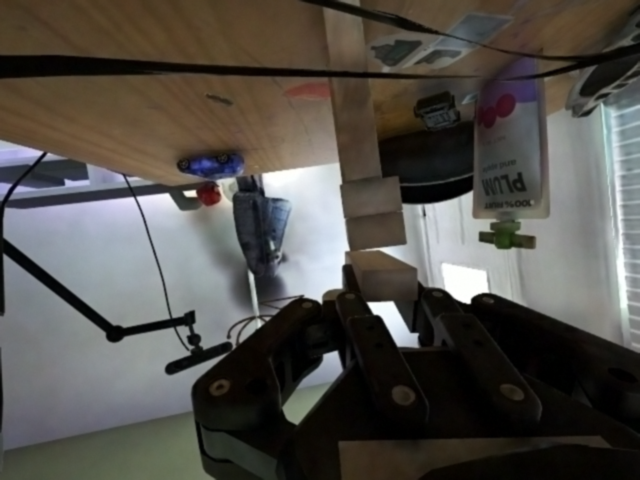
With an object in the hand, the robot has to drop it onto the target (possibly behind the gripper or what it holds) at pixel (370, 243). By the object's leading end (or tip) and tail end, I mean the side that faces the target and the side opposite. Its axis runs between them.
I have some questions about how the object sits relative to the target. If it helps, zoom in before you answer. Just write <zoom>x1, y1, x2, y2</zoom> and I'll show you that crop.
<zoom>310, 180, 440, 310</zoom>
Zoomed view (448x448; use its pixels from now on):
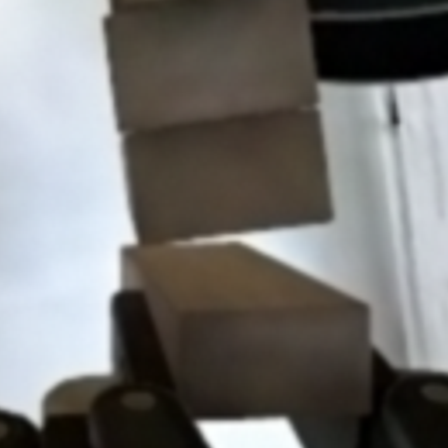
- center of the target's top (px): (208, 217)
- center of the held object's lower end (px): (217, 267)
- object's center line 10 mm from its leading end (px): (218, 328)
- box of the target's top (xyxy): [126, 196, 339, 249]
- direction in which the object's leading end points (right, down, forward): [-0.03, -1.00, -0.07]
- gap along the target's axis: 8 mm
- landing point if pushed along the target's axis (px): (210, 216)
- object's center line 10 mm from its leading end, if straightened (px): (225, 327)

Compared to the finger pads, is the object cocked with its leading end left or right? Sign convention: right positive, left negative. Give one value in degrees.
-1

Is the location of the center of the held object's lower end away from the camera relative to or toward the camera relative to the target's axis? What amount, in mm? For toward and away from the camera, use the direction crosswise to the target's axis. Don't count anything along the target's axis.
Can't tell exactly from this view: probably between 20 mm toward and 11 mm away. I'd look again from closer, or from another side.

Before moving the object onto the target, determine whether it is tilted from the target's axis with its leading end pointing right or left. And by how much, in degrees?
6 deg right

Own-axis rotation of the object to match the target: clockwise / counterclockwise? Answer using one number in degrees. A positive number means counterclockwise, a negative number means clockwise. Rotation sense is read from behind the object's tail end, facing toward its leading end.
+5
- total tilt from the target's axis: 6 deg
